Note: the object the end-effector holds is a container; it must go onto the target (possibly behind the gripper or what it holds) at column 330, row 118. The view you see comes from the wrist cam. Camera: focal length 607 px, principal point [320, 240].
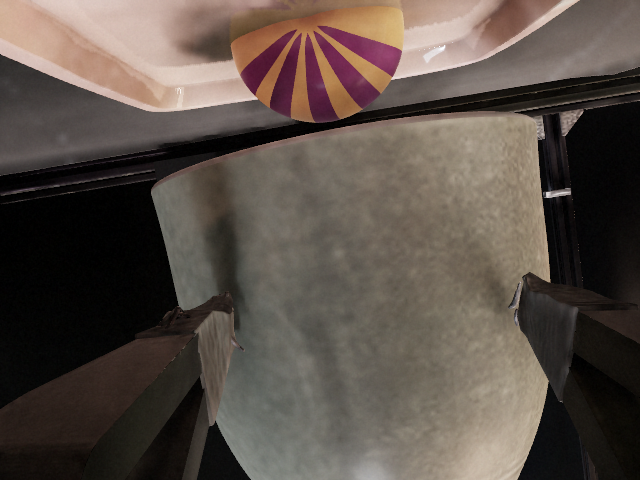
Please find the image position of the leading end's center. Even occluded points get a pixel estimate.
[342, 159]

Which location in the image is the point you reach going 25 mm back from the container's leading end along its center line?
[354, 233]

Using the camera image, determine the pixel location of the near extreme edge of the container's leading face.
[337, 123]

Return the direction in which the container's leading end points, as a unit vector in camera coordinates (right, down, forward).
[-0.16, -0.99, 0.01]

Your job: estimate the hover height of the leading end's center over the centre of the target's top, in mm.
13.9

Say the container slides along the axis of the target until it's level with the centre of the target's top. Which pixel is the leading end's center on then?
[336, 117]

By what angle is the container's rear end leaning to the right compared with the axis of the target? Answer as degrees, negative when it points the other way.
1

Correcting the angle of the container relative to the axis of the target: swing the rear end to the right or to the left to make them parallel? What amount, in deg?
1° left

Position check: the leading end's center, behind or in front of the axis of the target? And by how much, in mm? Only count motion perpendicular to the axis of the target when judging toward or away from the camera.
Hard to tell from this view: probably between 5.0 mm in front and 9.0 mm behind. A closer look or another angle would help.

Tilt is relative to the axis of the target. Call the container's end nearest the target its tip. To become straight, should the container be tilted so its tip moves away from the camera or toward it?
It should be tilted so its tip moves toward the camera.

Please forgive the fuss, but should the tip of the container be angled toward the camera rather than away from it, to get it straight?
Yes
